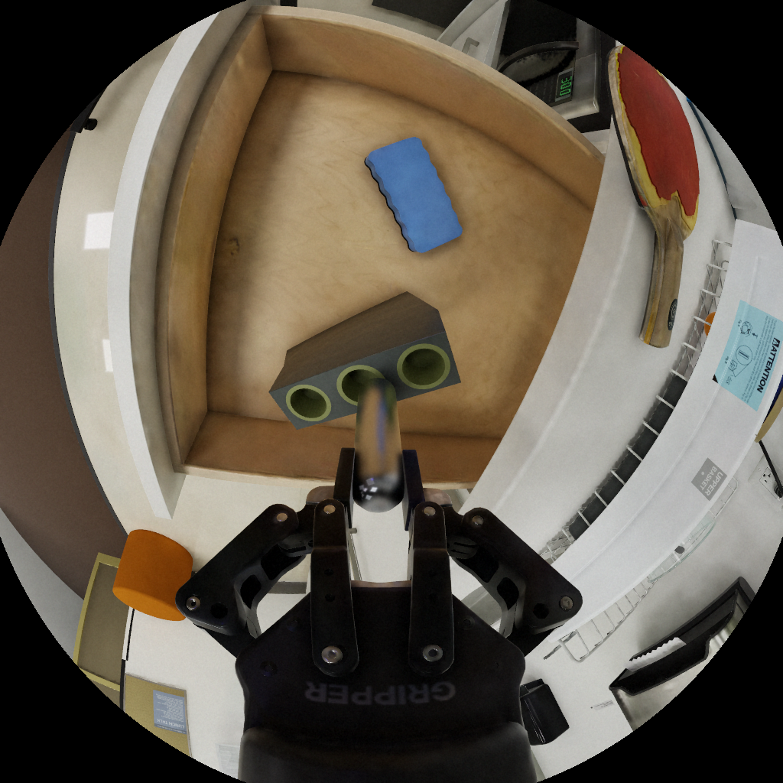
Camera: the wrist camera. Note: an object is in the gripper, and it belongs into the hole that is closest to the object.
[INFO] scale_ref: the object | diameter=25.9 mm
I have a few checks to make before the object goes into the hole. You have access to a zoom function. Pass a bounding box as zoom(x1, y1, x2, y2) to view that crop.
zoom(270, 330, 460, 520)
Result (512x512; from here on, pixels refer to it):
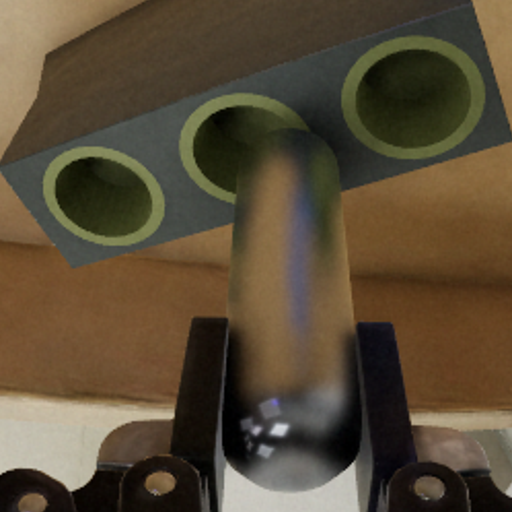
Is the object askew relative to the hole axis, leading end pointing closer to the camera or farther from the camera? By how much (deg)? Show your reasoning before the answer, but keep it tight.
If it were straight, the object would be seen about 37° from end-on
It's seen about 33° from end-on
Its rear end leans 37 - 33 = 4° closer to the camera, so its leading end points farther from the camera
Answer: farther, 4 degrees
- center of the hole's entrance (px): [247, 152]
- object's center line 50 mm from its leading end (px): [289, 299]
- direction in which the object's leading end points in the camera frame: [-0.05, -0.54, 0.84]
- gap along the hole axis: 6.1 mm
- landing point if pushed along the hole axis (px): [289, 154]
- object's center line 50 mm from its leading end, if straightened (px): [274, 310]
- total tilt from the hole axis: 5 degrees
